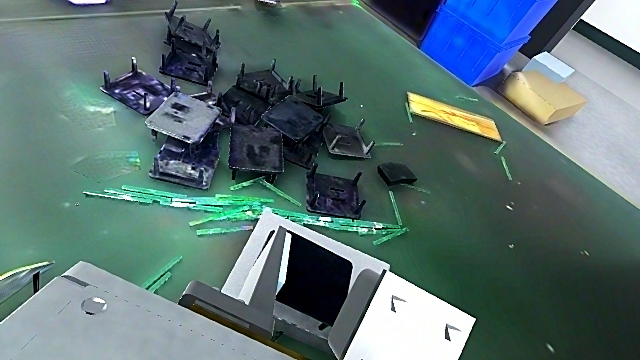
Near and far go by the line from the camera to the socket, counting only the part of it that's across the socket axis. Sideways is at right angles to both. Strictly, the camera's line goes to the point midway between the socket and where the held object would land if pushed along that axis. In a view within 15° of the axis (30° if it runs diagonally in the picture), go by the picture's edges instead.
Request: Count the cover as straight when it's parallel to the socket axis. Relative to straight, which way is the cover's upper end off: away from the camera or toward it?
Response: Its upper end is off away from the camera.
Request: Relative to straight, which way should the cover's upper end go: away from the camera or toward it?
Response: Its upper end should go toward the camera.
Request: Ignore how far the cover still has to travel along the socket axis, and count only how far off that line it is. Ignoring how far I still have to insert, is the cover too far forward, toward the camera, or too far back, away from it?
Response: It's too far forward.
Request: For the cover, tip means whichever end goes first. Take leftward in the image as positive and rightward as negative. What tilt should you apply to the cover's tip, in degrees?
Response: -7°
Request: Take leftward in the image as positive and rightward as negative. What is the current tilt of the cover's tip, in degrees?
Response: 7°
